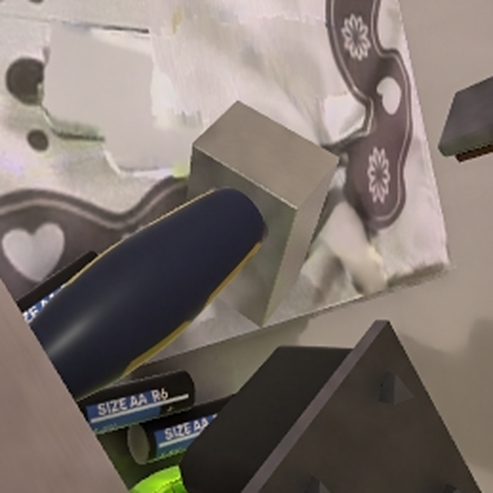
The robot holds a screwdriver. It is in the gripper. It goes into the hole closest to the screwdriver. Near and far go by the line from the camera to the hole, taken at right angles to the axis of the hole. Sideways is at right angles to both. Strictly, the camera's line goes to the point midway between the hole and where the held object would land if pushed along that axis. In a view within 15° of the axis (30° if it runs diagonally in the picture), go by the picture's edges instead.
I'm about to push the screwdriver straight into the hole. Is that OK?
No. Swing the screwdriver's back end 9 deg right, pivoting on its leading end. Move the screwdriver 1.0 mm left and 18.7 mm farther from the camera. Then slide it straight in.
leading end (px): x=242, y=213
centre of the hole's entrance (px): x=236, y=216
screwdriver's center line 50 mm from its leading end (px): x=118, y=310
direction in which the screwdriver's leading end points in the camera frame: [0.70, -0.43, 0.57]
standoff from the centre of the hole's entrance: 9.5 mm
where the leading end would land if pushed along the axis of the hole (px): x=259, y=194
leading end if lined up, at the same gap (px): x=219, y=234
